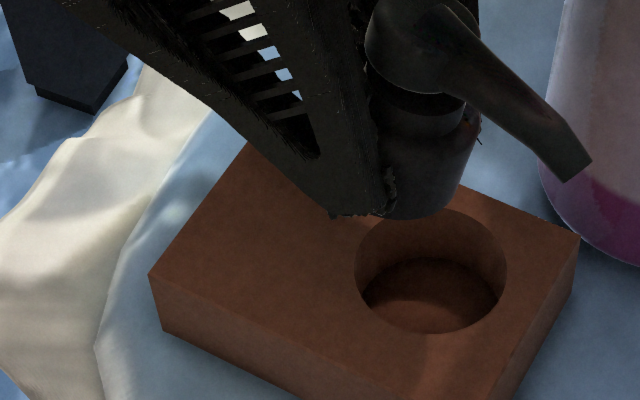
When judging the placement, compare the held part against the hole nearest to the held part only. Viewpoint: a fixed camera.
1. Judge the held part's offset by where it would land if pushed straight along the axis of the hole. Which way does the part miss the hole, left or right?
left
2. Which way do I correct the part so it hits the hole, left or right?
right
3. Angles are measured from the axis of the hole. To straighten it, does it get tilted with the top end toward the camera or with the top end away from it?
Top toward
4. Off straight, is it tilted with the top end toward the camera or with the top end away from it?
Top away
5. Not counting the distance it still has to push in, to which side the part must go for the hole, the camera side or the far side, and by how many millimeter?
To the camera side, 5.5 mm.
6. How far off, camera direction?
5.5 mm too far from the camera.
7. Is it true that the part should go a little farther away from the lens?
No
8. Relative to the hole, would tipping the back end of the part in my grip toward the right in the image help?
No
